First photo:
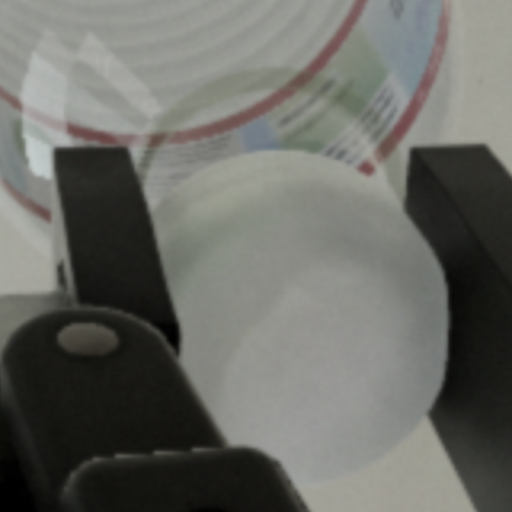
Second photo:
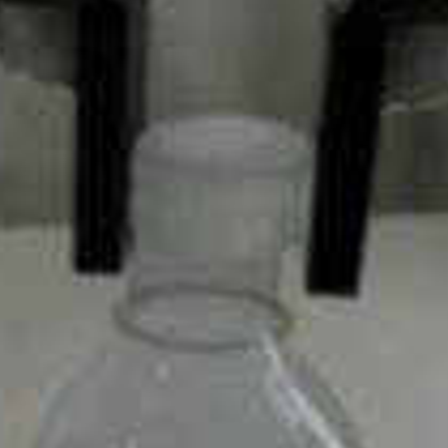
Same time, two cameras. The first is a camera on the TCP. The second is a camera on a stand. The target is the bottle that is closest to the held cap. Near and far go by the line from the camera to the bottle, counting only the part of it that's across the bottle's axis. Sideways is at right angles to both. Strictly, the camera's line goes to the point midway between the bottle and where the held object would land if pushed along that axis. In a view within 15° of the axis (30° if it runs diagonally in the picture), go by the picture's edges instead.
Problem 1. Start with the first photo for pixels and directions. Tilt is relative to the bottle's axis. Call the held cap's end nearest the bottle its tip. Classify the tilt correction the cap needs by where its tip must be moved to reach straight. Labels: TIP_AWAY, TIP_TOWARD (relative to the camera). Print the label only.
TIP_TOWARD
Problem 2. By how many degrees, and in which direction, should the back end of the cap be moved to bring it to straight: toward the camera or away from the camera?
10°, away from the camera
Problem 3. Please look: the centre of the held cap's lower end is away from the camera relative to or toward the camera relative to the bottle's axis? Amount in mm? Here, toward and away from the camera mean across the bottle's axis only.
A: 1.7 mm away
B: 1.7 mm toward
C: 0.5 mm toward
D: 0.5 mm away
A
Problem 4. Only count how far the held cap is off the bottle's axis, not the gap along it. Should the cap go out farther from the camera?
No
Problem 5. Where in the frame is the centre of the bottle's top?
(286, 249)
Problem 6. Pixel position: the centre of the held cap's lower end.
(272, 299)
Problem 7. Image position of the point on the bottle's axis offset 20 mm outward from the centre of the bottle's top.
(336, 362)
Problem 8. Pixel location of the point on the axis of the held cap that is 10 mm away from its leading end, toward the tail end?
(294, 337)
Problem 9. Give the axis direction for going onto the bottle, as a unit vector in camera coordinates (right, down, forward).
[-0.05, -0.38, 0.92]
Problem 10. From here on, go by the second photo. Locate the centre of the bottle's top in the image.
(205, 249)
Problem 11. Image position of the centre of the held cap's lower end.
(221, 216)
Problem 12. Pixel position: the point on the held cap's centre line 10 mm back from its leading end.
(224, 154)
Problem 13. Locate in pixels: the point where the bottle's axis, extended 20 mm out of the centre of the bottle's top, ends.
(209, 116)
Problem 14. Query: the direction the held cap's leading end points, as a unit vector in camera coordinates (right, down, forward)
[-0.01, 0.89, 0.46]
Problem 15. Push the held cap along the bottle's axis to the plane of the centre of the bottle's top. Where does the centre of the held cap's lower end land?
(220, 245)
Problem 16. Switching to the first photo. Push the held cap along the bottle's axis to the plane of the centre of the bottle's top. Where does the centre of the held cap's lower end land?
(262, 275)
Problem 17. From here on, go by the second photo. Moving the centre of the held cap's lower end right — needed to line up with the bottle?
no
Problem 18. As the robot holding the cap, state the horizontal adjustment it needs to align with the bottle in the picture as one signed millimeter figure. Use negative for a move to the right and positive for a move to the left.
+2.2 mm
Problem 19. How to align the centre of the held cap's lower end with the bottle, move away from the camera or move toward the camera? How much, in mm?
toward, 2.6 mm
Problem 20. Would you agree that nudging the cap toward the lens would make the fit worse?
No
